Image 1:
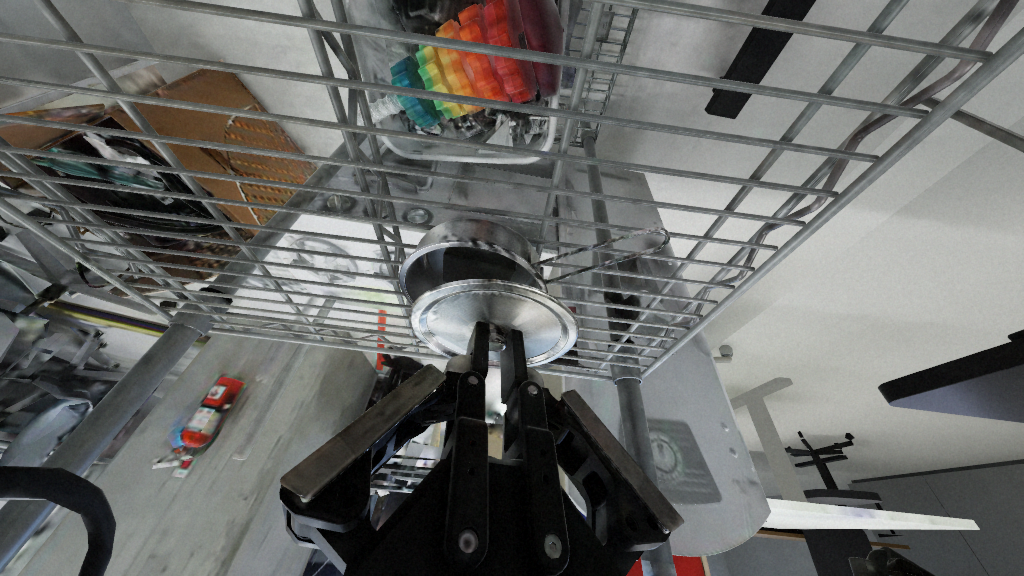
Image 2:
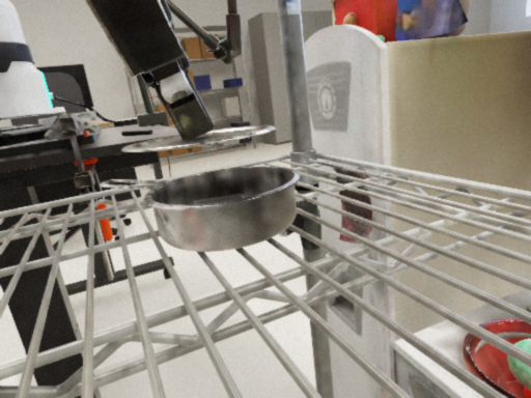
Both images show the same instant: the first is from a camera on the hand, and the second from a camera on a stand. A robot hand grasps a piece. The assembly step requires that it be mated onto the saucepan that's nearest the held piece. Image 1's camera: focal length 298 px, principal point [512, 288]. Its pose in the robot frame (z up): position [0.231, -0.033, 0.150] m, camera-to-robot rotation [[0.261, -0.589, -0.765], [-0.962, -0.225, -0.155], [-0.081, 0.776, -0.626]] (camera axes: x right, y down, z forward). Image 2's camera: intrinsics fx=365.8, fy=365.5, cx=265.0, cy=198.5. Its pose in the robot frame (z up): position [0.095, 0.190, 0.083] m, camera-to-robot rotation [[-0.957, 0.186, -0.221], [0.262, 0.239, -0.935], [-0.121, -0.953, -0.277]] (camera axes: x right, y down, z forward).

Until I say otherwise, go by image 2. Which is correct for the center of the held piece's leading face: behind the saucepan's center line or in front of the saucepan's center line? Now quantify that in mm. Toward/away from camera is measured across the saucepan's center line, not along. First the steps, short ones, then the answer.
Image 2: leading end at [201, 140], saucepan at [223, 182]
Image 1: leading end at [494, 331], saucepan at [473, 297]
Let g be the gap along the axis, d the offset away from image 2's camera, and s the offset to the right in image 2
s ≈ -9.4 mm
In image 2 it looks 29.5 mm out along the axis: 0.98 g + 0.22 d = 29.5
In image 1 it looks 16.2 mm across the axis (right is positive): 0.99 d - 0.15 s = 16.2
Solving: g = 26.7 mm, d = 14.9 mm
Answer: behind, 14.9 mm

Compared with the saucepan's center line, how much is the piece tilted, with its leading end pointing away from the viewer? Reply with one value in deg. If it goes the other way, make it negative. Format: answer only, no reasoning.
-1

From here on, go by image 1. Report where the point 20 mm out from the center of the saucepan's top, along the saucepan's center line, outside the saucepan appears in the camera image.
[468, 322]

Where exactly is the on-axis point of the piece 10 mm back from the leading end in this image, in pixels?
[492, 345]

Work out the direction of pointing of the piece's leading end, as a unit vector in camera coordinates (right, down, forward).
[0.06, -0.78, 0.62]

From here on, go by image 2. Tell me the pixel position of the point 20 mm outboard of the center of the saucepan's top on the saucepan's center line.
[218, 151]

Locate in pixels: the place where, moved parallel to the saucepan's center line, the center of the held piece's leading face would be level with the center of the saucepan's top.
[208, 179]

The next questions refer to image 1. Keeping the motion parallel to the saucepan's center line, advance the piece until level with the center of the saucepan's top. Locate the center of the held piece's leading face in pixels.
[499, 295]

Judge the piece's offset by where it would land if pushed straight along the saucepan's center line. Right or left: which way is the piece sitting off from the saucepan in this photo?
right
